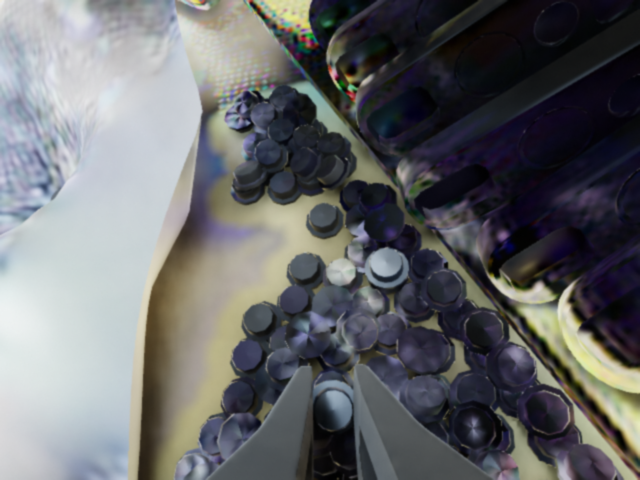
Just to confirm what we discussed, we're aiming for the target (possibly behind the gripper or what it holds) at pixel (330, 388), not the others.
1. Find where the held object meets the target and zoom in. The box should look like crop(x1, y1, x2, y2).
crop(280, 350, 410, 480)
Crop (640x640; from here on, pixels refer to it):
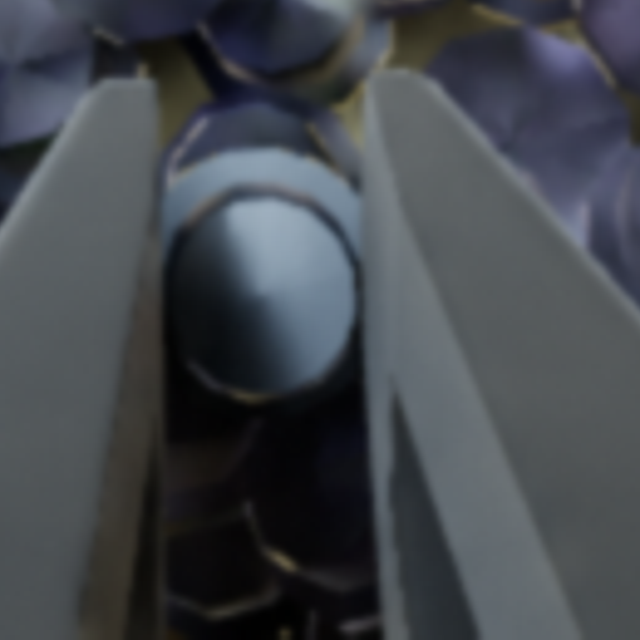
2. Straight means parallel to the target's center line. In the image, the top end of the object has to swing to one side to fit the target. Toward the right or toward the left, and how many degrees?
Toward the left, 11°
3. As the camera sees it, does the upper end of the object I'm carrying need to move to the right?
No
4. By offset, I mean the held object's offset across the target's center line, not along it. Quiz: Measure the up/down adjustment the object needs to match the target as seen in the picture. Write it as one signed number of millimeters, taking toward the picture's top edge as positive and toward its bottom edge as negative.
+5.7 mm
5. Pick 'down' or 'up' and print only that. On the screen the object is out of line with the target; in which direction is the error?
down
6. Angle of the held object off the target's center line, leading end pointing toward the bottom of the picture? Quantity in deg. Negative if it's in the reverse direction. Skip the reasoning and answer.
-17
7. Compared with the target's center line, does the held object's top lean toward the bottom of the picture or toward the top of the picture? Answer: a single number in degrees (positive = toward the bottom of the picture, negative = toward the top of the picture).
17
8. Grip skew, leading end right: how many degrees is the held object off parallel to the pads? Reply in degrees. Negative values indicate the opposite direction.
-1
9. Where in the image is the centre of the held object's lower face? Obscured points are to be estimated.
(259, 278)
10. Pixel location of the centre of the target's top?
(250, 190)
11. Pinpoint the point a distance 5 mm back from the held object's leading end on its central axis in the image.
(263, 295)
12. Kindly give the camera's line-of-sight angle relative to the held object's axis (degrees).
10
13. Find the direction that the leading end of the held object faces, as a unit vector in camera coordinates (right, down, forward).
[-0.01, 0.18, 0.98]
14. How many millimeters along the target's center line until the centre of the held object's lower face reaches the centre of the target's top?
Unclear when looking along the axis: probably 4 to 18 mm. A look from the side would help.
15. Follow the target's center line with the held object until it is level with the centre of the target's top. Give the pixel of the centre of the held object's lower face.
(281, 298)
